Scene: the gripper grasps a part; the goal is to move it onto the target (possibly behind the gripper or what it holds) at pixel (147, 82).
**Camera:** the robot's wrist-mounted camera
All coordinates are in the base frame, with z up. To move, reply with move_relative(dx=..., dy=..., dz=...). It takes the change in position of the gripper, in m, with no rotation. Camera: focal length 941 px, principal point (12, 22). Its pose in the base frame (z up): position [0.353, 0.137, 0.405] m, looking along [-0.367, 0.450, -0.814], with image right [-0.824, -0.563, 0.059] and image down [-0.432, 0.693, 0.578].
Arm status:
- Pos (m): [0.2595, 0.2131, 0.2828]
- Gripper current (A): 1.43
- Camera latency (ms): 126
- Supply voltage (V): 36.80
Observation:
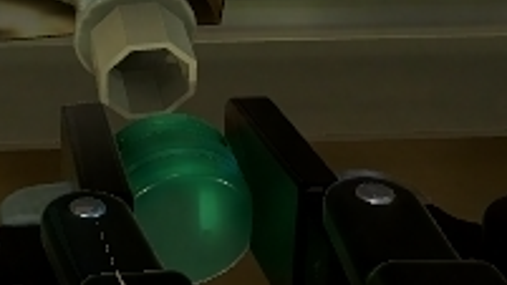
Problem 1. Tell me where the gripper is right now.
[0.2595, 0.2131, 0.2828]
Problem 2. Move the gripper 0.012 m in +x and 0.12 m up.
move_relative(dx=0.0120, dy=0.0000, dz=0.1200)
